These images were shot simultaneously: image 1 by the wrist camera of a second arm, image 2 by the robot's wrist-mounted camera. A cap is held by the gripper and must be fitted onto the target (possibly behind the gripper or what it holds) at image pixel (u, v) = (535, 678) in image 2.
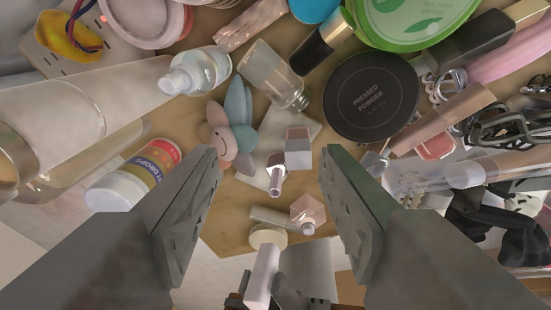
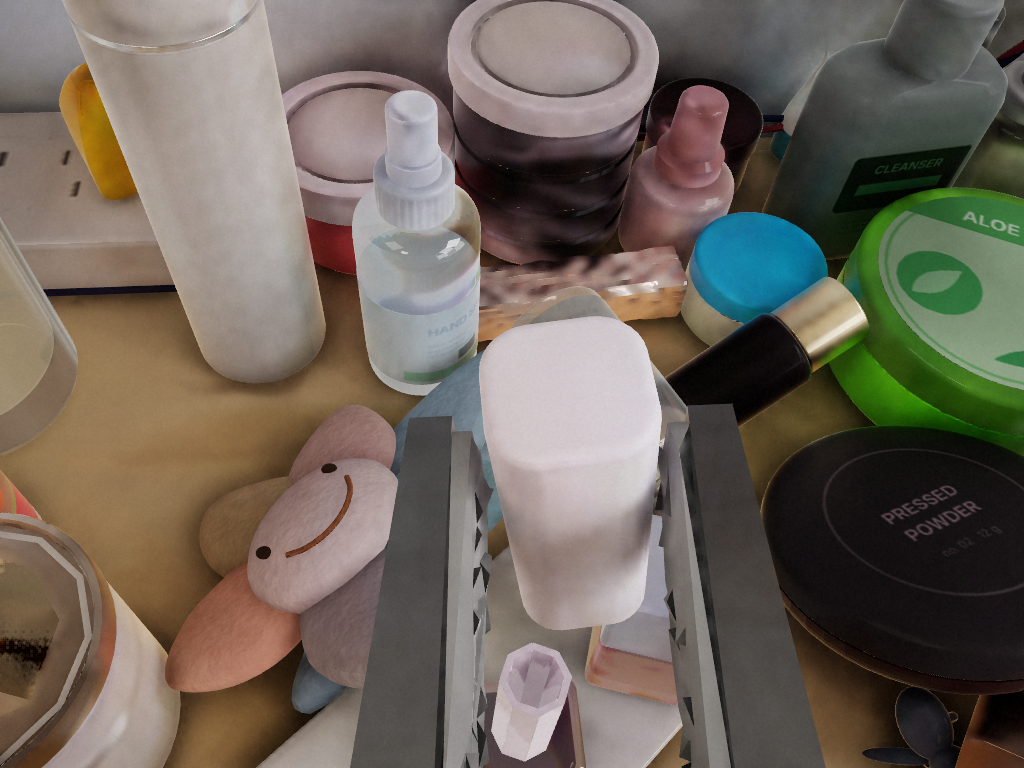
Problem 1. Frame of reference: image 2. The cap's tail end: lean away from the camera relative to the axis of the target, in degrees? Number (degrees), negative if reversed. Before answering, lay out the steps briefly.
If it were straight, the cap would be seen about 24° from end-on
It's seen about 22° from end-on
Its tail end leans 24 - 22 = 2° toward the camera, so its leading end points away from the camera
Answer: -2
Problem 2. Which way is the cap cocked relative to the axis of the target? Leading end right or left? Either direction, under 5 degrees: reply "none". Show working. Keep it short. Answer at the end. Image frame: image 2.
Leading end at (579, 568)
30 mm back along its center line: (572, 456)
If it were straight, that would be at (613, 454)
The difference has a component of 39.4 px left
At about 9.67 px/mm, that's 39.4 / 9.67 = 4.1 mm
Its tail end leans asin(4.1 / 30) = 8° that way, so its leading end points right
Answer: right
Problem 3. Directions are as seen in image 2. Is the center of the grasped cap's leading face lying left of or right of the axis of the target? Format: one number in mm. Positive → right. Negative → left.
2.0
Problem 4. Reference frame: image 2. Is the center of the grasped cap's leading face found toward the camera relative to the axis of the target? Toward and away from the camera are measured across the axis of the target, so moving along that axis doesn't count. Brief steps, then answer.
Image 2: leading end at (579, 568), target at (535, 678)
Image 1: leading end at (270, 248), target at (274, 193)
Let g be the gap along the axis, d the offset away from image 2's camera, and s the offset to the right in image 2
s ≈ 2.0 mm
In image 2 it looks 14.9 mm out along the axis: 0.29 g + 0.96 d - 0.02 s = 14.9
In image 1 it looks 46.7 mm out along the axis: 0.68 g - 0.72 d - 0.1 s = 46.7
Solving: g = 64.7 mm, d = -4.0 mm
Answer: yes
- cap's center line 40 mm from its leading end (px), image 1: (256, 301)
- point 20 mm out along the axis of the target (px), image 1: (272, 206)
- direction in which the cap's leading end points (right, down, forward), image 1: [0.22, -0.56, 0.80]
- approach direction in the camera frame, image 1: [0.09, -0.53, 0.84]
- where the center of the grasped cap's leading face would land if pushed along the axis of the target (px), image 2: (540, 701)
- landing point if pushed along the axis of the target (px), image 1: (276, 195)
